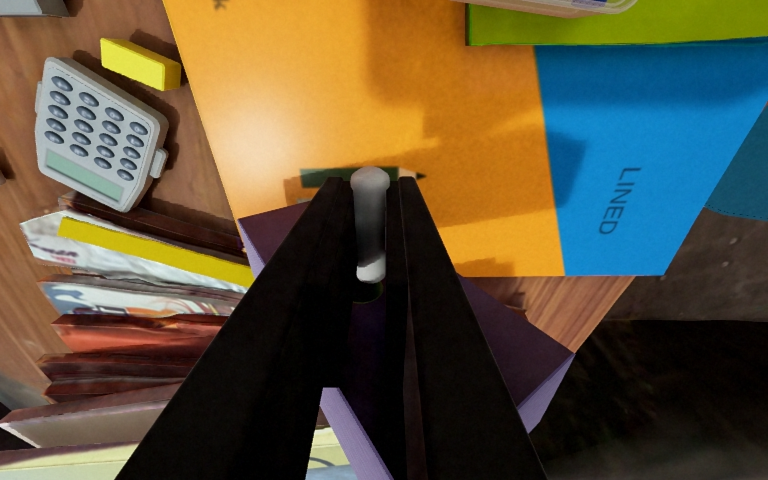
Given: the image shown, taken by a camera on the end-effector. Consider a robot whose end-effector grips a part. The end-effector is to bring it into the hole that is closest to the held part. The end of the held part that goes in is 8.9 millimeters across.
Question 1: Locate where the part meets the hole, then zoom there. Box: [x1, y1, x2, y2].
[320, 180, 490, 350]
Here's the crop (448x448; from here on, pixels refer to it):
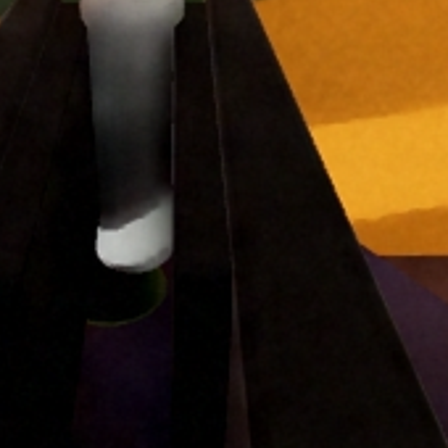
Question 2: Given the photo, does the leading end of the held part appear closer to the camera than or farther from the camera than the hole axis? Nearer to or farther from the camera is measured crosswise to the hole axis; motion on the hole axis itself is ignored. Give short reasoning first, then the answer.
Leading end at (134, 256), hole at (111, 285)
Gap along the axis ≈ 2.8 mm
Pushed straight in, it lands at (135, 276)
Its miss has a component of 8.5 px farther from the camera
Scale that way ≈ 5.98 px/mm
Offset = 8.5 / 5.98 = 1.4 mm
=> farther
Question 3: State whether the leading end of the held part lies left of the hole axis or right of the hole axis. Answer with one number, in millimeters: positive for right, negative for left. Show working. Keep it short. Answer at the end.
Leading end at (134, 256), hole at (111, 285)
Gap along the axis ≈ 2.8 mm
Pushed straight in, it lands at (135, 276)
Its miss has a component of 24.7 px right
Scale that way ≈ 9.07 px/mm
Offset = 24.7 / 9.07 = 2.7 mm
=> 2.7
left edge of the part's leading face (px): (96, 257)
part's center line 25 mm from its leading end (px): (133, 48)
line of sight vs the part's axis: 49°
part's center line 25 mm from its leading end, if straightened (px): (129, 45)
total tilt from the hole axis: 2°
